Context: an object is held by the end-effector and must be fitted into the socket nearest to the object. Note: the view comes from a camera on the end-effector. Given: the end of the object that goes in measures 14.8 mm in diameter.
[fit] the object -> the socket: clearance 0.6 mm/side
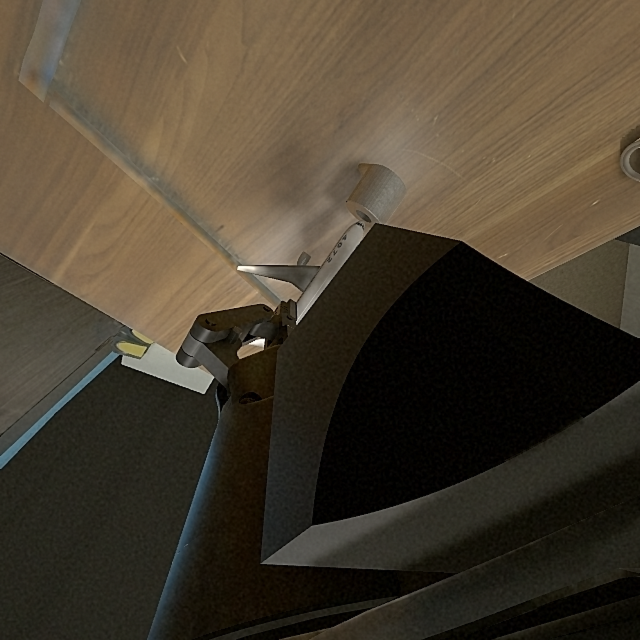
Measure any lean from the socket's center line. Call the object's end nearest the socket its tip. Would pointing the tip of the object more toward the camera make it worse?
No
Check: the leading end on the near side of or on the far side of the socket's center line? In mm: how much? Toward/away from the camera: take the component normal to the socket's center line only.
Unclear from this view: probably between 5 mm to the near side and 7 mm to the far side. I'd look again from closer, or from another side.
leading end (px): [363, 220]
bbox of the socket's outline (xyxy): [355, 210, 371, 222]
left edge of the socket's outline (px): [355, 210]
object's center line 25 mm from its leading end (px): [345, 246]
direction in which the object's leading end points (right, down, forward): [0.57, -0.80, -0.16]
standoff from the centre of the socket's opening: 3 mm
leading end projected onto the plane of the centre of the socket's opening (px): [365, 218]
